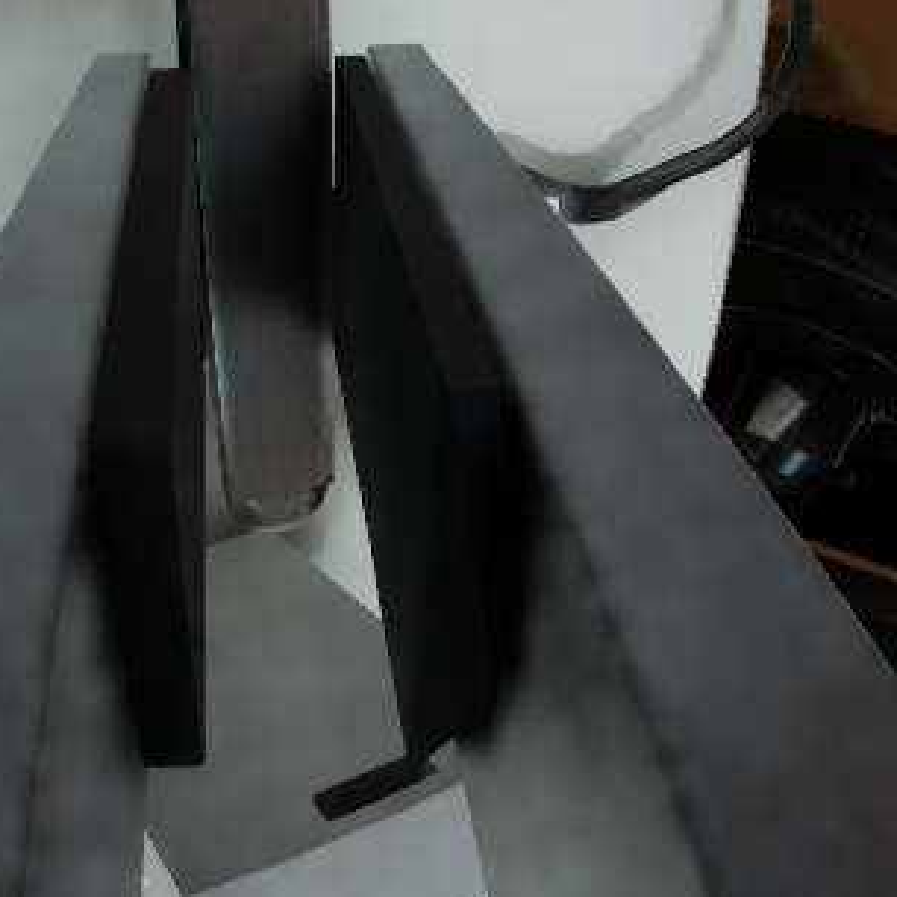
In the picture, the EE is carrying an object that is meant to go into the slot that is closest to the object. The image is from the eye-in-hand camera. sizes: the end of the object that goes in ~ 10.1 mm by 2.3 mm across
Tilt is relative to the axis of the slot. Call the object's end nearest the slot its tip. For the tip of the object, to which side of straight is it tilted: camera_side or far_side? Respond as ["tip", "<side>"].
["tip", "far_side"]

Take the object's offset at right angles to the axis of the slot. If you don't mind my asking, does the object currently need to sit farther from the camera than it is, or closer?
closer

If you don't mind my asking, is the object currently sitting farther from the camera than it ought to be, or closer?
farther

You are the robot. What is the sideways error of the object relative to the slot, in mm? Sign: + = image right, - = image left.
-4.9 mm

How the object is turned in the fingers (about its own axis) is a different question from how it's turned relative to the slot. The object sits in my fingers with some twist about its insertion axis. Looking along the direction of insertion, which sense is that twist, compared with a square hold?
Counterclockwise

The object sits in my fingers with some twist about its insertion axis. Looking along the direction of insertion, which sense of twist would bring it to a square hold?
Clockwise

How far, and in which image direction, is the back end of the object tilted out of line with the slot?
4° to the right

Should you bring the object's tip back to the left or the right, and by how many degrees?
The right, 4°

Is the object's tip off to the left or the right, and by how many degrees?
The left, 4°

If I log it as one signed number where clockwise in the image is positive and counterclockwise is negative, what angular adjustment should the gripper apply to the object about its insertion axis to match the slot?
-8°

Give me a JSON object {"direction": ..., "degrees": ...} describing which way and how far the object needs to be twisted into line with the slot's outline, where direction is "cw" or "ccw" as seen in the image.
{"direction": "ccw", "degrees": 8}
